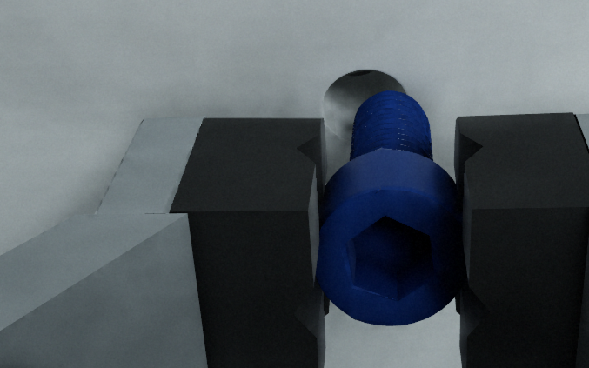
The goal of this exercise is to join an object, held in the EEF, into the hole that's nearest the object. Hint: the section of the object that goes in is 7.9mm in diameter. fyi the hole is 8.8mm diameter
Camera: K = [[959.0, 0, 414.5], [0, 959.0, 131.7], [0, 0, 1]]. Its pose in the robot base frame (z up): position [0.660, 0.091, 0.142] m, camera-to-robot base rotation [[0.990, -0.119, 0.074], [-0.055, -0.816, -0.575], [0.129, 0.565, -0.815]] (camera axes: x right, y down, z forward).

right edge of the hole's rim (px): x=407, y=100
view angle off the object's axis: 22 degrees
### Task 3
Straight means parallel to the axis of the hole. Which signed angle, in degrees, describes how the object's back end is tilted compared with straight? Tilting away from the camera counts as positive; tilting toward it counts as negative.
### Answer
-13°
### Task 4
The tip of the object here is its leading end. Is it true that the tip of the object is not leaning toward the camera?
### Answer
Yes
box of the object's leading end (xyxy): [353, 90, 429, 161]
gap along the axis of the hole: 1.4 mm
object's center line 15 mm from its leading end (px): x=391, y=189
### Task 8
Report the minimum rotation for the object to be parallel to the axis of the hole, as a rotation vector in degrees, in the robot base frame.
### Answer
[13, 5, 0]
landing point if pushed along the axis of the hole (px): x=389, y=119
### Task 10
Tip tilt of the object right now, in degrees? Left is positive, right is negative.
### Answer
-4°
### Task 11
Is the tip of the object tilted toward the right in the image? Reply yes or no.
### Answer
yes
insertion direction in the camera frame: [-0.13, -0.57, 0.81]
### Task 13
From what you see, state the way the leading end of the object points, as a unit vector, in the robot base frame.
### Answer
[0.09, -0.22, -0.97]
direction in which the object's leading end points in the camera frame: [-0.02, -0.38, 0.93]
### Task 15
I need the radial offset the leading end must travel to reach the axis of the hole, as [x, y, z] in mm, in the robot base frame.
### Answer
[-2.5, 1.8, 0.0]
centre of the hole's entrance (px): x=364, y=107
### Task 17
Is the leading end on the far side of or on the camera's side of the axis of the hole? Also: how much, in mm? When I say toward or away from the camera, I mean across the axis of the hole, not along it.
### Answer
2.0 mm to the far side
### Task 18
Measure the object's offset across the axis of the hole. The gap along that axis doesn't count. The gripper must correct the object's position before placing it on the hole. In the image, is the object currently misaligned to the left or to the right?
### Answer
To the right
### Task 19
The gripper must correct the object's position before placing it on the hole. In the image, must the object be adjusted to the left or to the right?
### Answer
To the left
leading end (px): x=391, y=126
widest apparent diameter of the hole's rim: 85 px
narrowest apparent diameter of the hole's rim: 70 px
